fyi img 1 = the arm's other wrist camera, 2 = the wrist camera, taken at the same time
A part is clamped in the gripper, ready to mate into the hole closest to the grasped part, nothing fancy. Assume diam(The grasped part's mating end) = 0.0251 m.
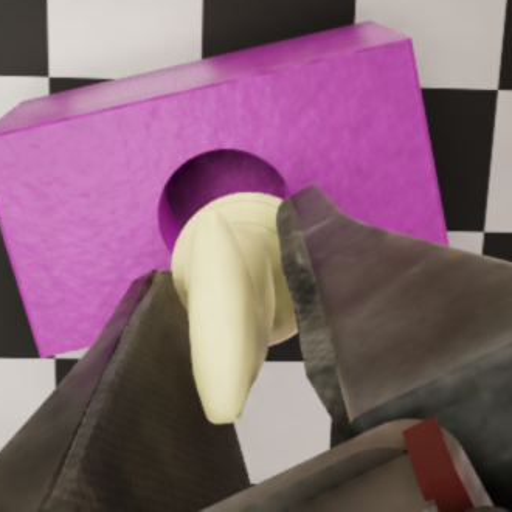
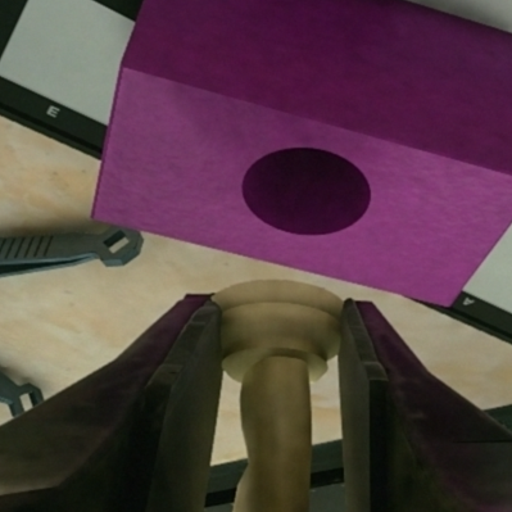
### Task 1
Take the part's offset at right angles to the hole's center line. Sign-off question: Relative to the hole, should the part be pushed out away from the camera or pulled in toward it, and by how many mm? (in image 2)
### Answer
Out away from the camera, 2.1 mm
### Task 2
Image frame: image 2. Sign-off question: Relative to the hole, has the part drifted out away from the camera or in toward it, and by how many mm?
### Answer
In toward the camera, 2.1 mm
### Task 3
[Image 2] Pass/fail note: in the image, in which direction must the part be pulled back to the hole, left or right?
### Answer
Right
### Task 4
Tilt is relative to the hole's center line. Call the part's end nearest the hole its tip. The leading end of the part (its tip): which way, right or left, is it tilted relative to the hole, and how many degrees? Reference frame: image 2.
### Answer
Left, 4°
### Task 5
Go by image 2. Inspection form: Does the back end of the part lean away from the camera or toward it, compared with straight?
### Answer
The back end leans 11° away from the camera.
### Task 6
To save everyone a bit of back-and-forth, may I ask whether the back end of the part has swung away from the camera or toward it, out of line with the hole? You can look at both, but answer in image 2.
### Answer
Away
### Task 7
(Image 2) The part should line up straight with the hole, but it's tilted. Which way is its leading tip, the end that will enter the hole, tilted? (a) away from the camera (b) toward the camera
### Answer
b
